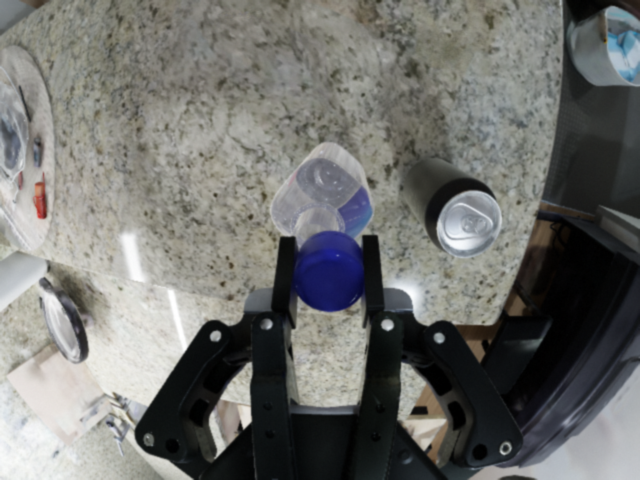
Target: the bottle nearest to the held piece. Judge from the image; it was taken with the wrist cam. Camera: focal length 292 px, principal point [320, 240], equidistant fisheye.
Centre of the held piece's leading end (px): [330, 260]
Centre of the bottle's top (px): [313, 242]
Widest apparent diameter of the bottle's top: 47 px
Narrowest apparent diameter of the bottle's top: 42 px
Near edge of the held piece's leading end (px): [336, 230]
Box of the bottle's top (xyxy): [290, 220, 337, 263]
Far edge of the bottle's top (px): [310, 263]
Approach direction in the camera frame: [0.08, -0.42, 0.90]
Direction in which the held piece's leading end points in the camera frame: [0.06, -0.40, 0.92]
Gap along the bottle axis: 18 mm
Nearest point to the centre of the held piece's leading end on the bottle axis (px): [309, 259]
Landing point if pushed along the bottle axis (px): [332, 244]
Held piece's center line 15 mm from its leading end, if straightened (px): [328, 277]
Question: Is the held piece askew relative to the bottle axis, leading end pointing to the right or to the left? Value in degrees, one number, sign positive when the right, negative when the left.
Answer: -1.1
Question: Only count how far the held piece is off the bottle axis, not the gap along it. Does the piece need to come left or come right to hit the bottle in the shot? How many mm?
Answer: Left, 10 mm
